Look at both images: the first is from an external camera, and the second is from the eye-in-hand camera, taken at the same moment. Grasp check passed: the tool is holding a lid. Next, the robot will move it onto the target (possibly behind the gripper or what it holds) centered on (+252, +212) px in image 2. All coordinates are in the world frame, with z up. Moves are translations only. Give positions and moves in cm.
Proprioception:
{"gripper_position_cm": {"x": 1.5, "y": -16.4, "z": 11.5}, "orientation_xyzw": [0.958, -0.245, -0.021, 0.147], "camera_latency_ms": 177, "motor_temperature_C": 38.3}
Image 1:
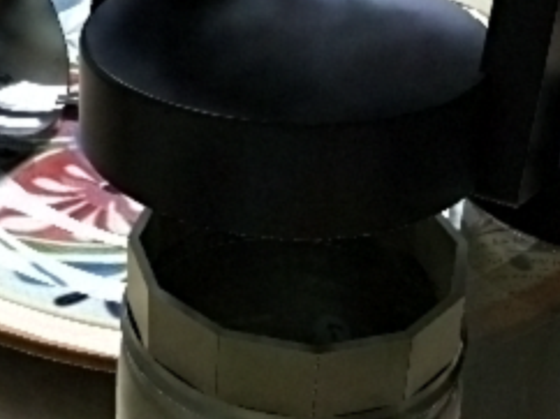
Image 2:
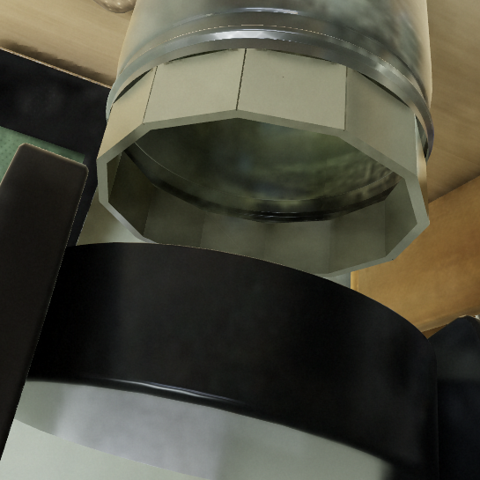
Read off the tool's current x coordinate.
1.5 cm
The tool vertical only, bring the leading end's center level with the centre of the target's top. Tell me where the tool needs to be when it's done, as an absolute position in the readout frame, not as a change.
{"x": 1.5, "y": -16.4, "z": 9.8}
